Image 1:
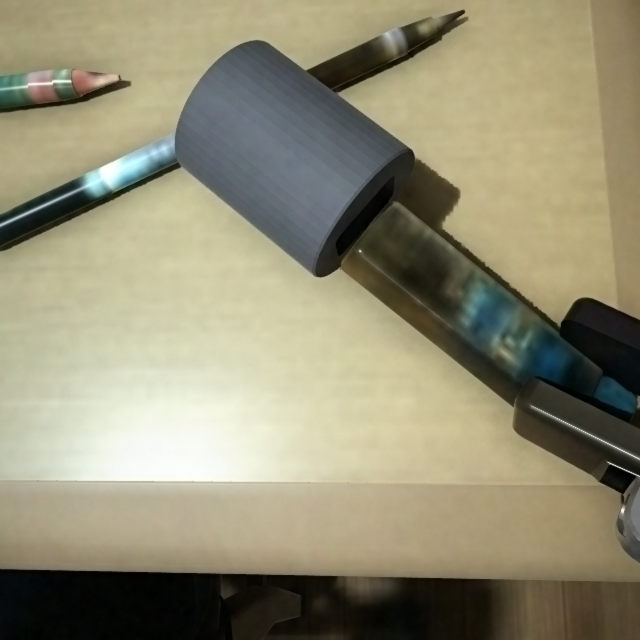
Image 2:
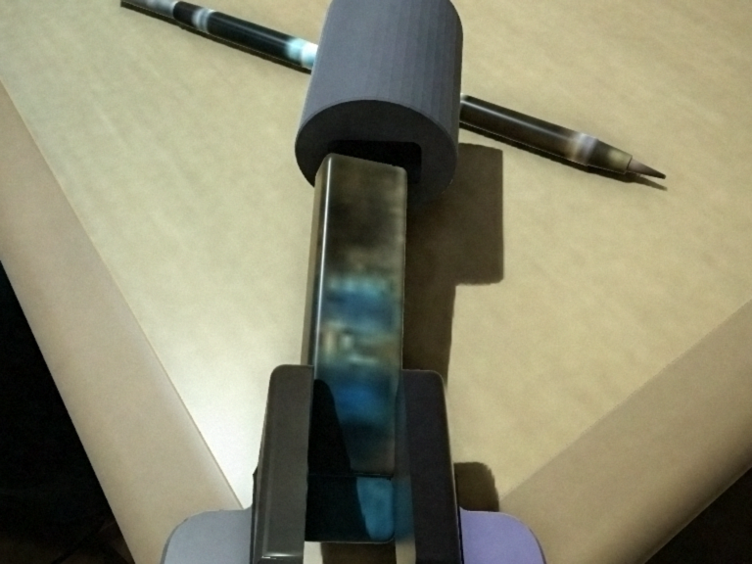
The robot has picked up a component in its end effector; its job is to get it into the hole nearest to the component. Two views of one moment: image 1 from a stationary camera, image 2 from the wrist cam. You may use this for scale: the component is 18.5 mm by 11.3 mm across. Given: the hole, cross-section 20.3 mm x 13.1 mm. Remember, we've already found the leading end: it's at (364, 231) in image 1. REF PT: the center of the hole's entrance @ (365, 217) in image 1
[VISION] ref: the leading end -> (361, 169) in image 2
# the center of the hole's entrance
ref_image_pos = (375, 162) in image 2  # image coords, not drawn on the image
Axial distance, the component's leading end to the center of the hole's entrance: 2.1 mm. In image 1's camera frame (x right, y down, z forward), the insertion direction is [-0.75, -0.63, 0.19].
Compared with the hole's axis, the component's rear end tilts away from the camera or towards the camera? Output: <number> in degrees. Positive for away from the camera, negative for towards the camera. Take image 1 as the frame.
+14
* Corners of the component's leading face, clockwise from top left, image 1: (394, 194), (353, 247), (335, 268), (374, 218)
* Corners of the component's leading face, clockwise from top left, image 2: (326, 148), (409, 165), (392, 188), (314, 172)
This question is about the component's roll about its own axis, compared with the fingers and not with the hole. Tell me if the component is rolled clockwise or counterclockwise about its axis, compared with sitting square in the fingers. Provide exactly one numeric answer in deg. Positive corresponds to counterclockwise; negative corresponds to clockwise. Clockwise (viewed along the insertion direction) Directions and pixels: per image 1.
-12
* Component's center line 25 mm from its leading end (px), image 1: (449, 300)
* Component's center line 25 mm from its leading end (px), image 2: (355, 277)
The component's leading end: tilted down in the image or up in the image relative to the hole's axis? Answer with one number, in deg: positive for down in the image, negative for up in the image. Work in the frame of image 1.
-1
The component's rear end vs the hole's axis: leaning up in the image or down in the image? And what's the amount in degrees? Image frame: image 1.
1 degree down
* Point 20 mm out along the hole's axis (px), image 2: (364, 235)
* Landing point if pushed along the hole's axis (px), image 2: (362, 162)
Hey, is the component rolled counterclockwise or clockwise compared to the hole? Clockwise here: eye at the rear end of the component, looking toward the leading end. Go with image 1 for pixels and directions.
Clockwise
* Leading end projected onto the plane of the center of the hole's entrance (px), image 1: (357, 226)
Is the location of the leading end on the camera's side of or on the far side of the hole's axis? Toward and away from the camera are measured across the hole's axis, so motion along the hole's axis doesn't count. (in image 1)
Camera's side
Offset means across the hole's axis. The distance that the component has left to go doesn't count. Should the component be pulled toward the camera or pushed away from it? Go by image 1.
pushed
